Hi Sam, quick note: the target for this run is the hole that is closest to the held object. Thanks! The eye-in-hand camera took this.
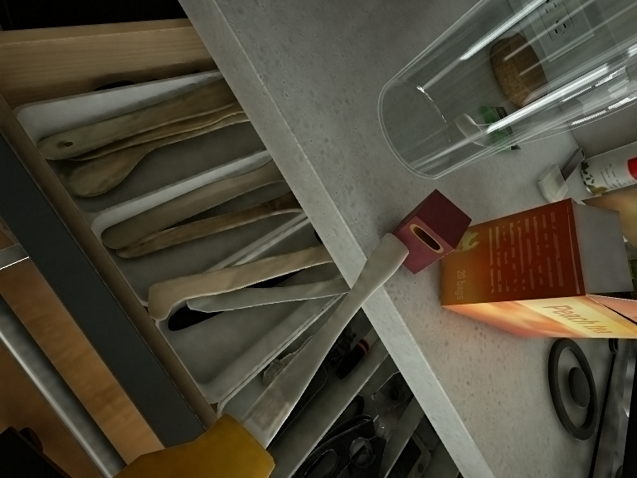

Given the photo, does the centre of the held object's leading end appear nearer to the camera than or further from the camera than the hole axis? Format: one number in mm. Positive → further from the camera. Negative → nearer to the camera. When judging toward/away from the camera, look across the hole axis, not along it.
12.9

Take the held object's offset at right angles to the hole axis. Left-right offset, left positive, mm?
14.9 mm

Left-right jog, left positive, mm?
-14.9 mm

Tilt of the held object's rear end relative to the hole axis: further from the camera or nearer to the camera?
Nearer
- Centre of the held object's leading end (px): x=398, y=241
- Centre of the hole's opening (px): x=426, y=238
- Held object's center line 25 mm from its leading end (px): x=384, y=260
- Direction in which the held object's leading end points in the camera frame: [0.56, -0.53, 0.64]
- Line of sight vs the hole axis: 44°
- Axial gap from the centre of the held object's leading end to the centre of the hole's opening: 5.8 mm
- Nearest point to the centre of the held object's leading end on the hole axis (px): x=423, y=243
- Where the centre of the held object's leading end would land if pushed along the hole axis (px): x=401, y=237
